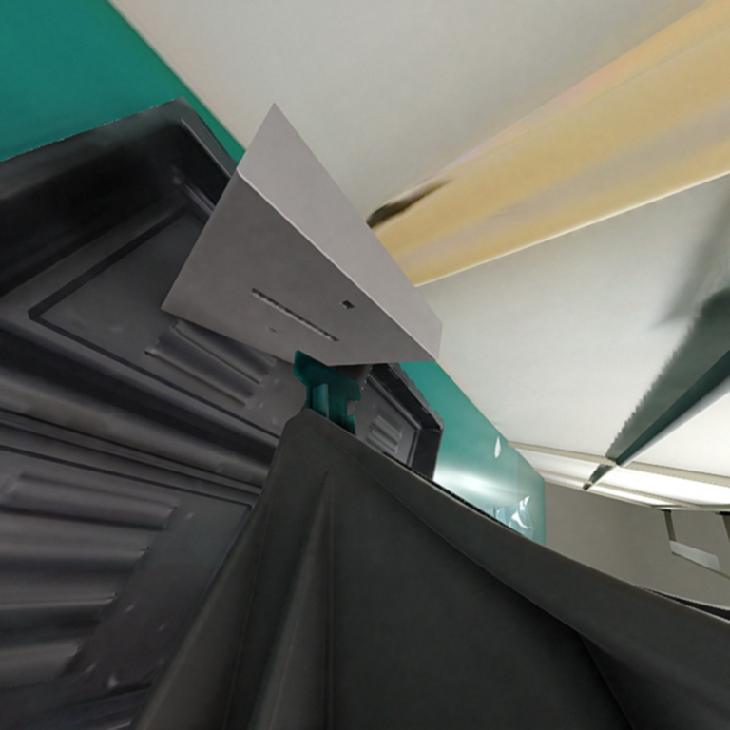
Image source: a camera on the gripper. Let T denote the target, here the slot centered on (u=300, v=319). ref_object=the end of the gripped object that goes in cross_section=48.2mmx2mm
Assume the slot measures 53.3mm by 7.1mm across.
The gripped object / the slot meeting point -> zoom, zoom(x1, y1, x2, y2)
zoom(170, 190, 450, 470)
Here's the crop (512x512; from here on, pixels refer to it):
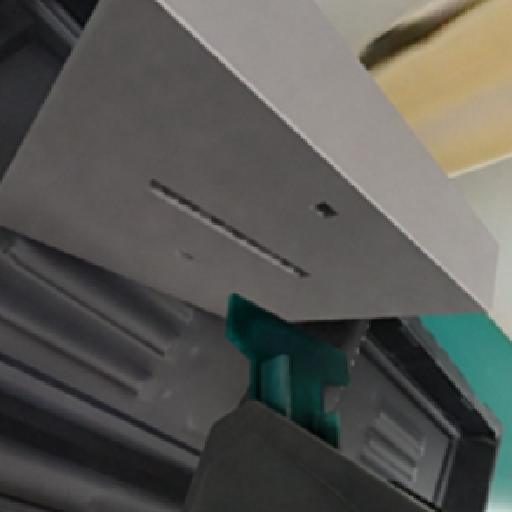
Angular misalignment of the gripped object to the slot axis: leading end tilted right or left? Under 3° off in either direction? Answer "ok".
Left
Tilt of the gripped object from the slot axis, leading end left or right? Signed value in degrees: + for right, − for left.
-13
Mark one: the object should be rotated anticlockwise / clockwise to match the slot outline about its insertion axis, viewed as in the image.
anticlockwise
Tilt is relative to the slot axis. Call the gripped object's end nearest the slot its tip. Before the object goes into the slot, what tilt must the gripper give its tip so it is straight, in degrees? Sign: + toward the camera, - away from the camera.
+18°
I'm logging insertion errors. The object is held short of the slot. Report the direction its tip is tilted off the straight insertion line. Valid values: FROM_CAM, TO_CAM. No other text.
FROM_CAM
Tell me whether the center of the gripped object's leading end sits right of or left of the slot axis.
Right
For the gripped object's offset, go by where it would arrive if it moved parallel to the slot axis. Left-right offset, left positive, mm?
-22.8 mm
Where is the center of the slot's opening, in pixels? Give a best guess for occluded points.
(239, 237)
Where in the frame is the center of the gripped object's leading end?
(295, 326)
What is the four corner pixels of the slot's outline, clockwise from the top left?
(141, 186), (153, 179), (311, 275), (297, 277)
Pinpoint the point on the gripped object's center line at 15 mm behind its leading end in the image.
(297, 373)
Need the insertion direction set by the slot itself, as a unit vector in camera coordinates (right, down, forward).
[0.21, -0.94, 0.28]
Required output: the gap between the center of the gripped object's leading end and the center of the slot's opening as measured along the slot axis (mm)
20.3
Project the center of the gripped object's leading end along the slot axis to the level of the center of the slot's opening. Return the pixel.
(312, 264)
